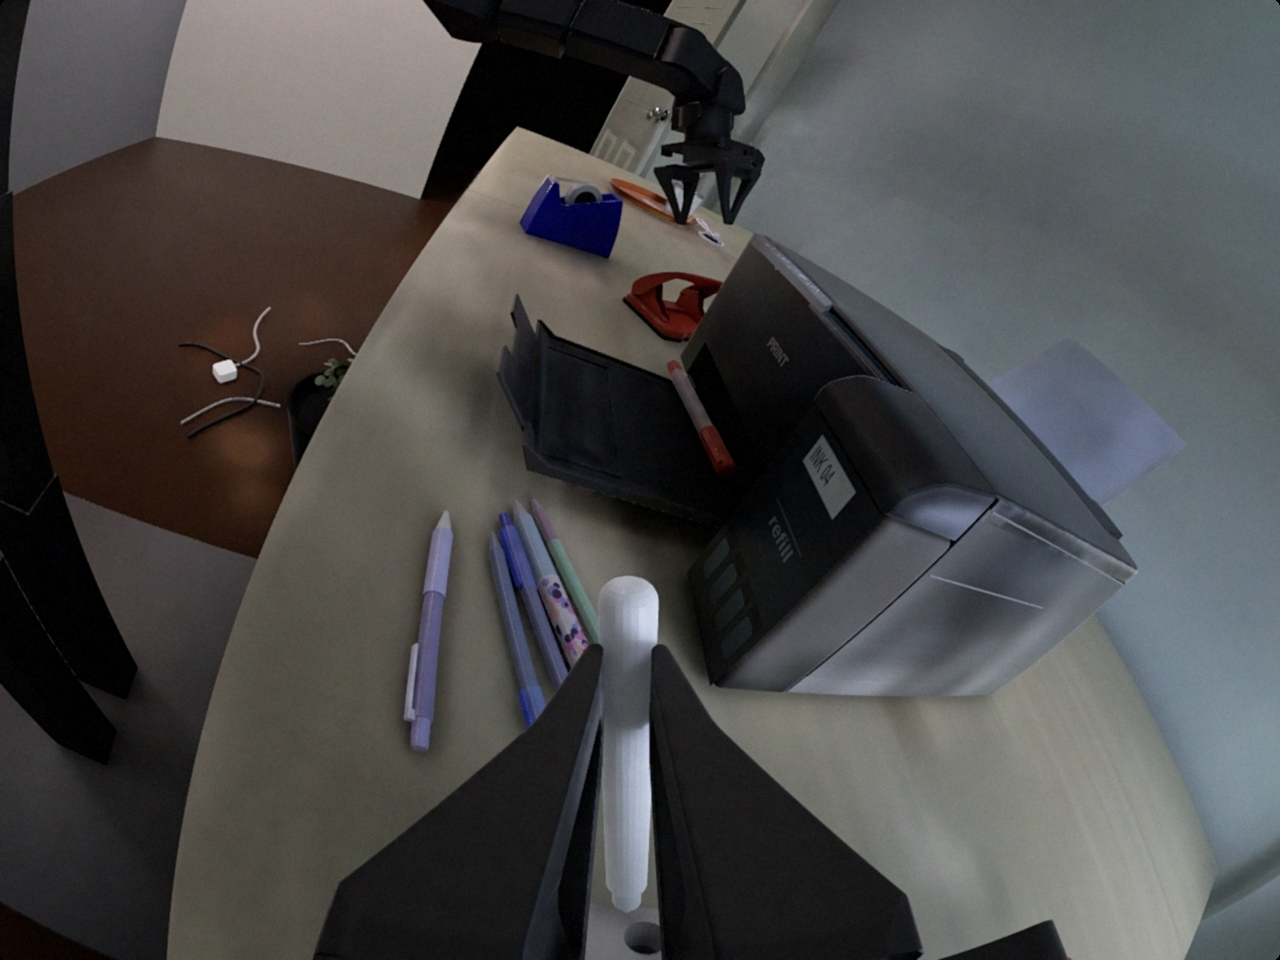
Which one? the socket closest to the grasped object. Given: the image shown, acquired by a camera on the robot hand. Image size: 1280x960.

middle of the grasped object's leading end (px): (626, 911)
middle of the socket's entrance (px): (645, 937)
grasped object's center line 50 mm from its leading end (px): (626, 816)
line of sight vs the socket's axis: 34°
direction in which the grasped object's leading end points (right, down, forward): [-0.02, 0.97, 0.25]
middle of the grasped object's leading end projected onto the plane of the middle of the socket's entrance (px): (626, 913)
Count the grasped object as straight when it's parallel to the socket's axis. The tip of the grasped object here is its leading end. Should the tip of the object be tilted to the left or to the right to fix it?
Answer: The tip should be tilted to the left.
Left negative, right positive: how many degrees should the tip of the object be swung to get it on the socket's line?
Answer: -4°
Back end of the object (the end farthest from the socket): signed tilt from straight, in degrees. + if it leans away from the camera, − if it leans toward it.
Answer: -6°
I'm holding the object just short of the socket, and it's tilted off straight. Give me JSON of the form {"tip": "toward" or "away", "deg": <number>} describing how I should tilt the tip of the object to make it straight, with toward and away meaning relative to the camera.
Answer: {"tip": "toward", "deg": 6}
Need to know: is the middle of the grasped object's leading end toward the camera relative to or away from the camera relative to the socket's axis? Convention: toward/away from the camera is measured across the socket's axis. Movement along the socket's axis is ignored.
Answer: away
